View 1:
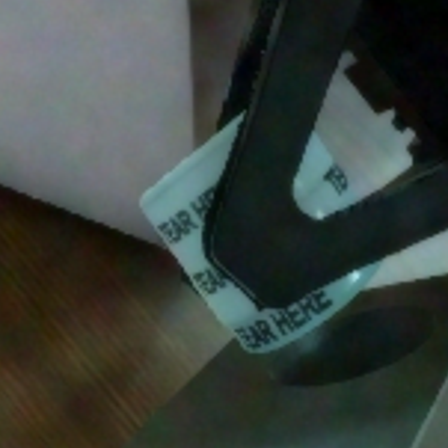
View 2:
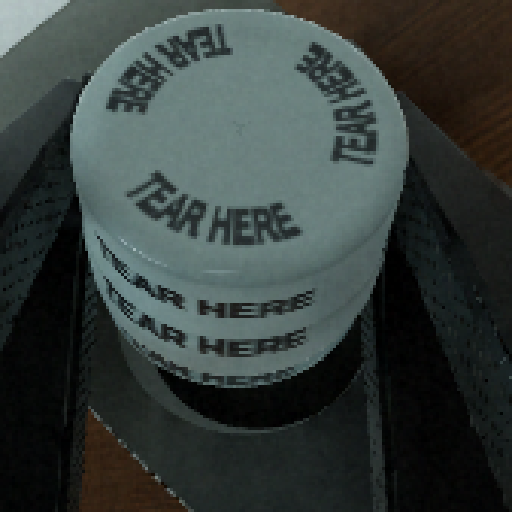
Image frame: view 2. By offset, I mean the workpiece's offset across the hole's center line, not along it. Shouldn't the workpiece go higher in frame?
No

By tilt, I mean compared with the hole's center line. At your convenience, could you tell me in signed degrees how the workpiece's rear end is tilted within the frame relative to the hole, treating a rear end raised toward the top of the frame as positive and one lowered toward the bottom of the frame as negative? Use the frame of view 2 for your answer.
+14.9°

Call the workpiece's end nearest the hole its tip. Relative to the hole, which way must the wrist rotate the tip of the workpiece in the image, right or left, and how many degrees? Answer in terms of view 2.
Right, 6.7 degrees

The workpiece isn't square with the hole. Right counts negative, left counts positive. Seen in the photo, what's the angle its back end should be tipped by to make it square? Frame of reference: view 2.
6.7°
